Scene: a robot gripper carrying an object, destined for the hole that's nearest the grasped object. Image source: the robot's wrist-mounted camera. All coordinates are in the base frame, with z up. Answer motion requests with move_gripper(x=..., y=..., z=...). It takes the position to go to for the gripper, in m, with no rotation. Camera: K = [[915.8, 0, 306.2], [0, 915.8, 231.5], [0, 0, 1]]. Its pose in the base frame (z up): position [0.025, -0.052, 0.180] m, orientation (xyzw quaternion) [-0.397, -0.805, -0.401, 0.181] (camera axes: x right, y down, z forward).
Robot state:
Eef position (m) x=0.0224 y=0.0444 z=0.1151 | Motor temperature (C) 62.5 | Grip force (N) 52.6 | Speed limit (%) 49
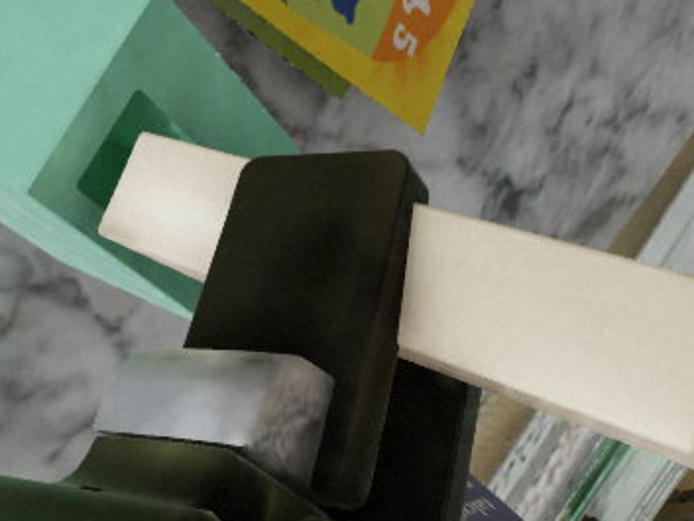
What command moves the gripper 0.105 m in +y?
move_gripper(x=0.0224, y=0.1494, z=0.1151)

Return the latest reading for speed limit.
49%

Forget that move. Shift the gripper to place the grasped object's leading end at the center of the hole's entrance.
move_gripper(x=0.0209, y=0.0458, z=0.1080)
